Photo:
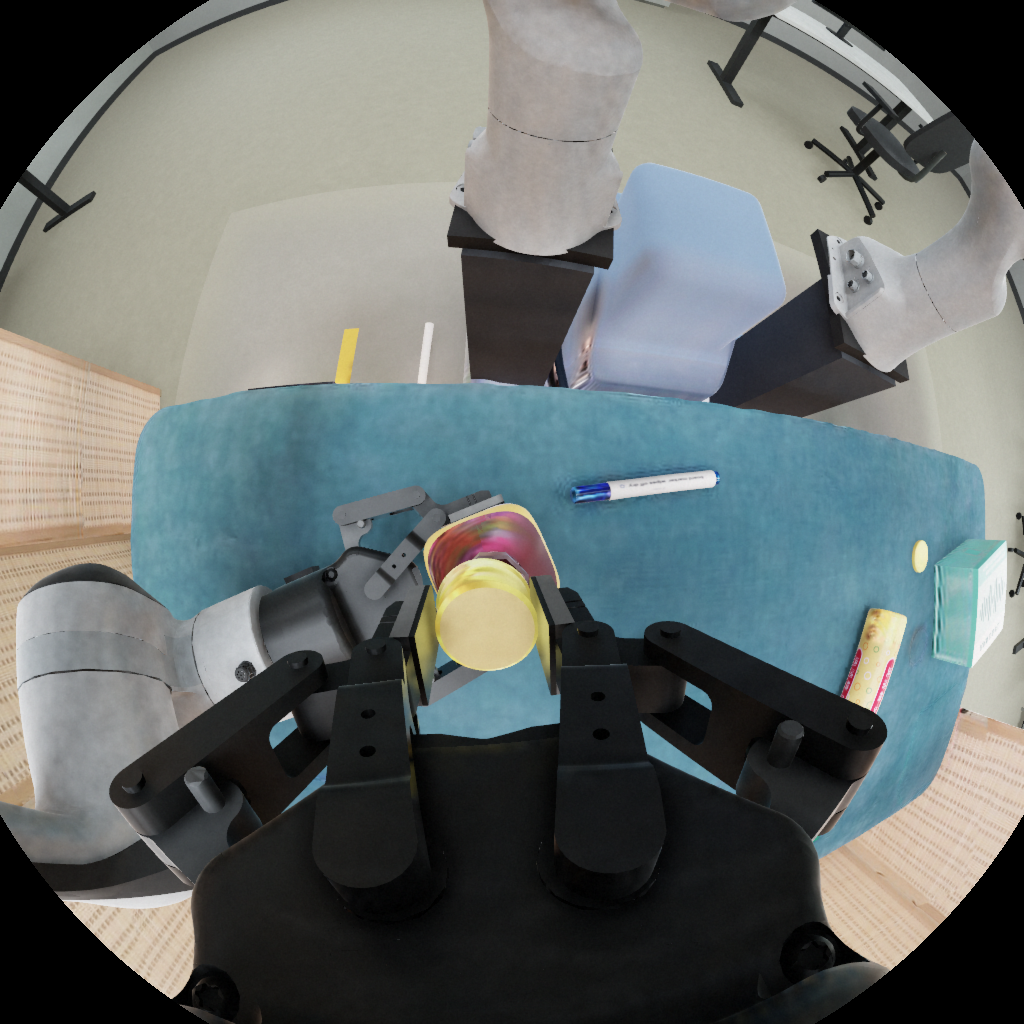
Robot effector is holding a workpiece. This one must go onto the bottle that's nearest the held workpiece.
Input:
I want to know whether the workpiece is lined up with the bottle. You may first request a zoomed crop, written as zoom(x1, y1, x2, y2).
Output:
zoom(410, 520, 570, 680)
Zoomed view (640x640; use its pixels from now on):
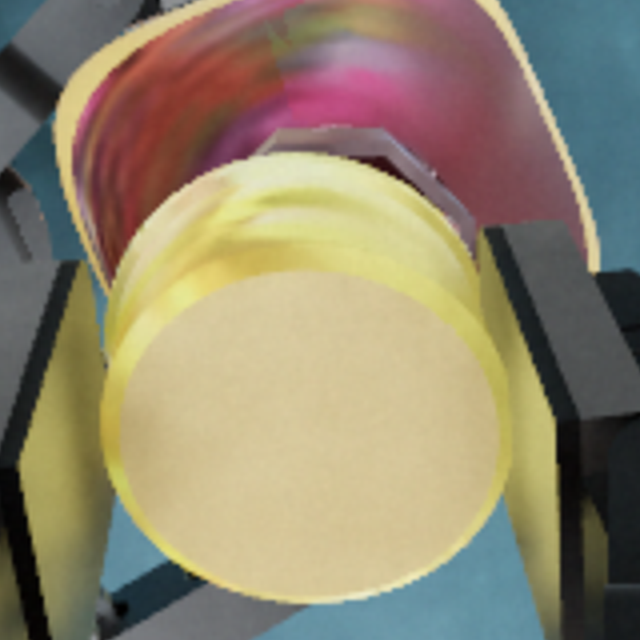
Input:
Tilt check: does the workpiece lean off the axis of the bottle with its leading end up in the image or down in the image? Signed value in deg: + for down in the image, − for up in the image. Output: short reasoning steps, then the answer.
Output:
Leading end at [296, 330]
20 mm back along its center line: [301, 427]
If it were straight, that would be at [296, 380]
The difference has a component of 47.5 px down in the image
At about 12.68 px/mm, that's 47.5 / 12.68 = 3.7 mm
Its rear end leans asin(3.7 / 20) = 11° that way, so its leading end points up in the image
=> -11
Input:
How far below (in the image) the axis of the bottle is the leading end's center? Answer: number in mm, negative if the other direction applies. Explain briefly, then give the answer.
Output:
Leading end at [296, 330], bottle at [334, 280]
Gap along the axis ≈ 7.5 mm
Pushed straight on, it lands at [296, 314]
Its miss has a component of 33.8 px down in the image
Scale that way ≈ 10.64 px/mm
Offset = 33.8 / 10.64 = 3.2 mm
=> 3.2
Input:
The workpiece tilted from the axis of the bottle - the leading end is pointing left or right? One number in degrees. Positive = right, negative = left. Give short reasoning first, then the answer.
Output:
Leading end at [296, 330]
20 mm back along its center line: [301, 427]
If it were straight, that would be at [296, 380]
The difference has a component of 4.5 px right
At about 13.2 px/mm, that's 4.5 / 13.2 = 0.3 mm
Its rear end leans asin(0.3 / 20) = 1° that way, so its leading end points left
=> -1
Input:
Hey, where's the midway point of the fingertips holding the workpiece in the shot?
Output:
[294, 382]
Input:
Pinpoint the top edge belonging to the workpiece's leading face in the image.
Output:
[296, 148]
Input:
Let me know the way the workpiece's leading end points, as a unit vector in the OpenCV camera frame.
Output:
[-0.08, -0.16, 0.98]
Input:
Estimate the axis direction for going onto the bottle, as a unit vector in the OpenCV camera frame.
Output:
[-0.07, 0.03, 1.00]
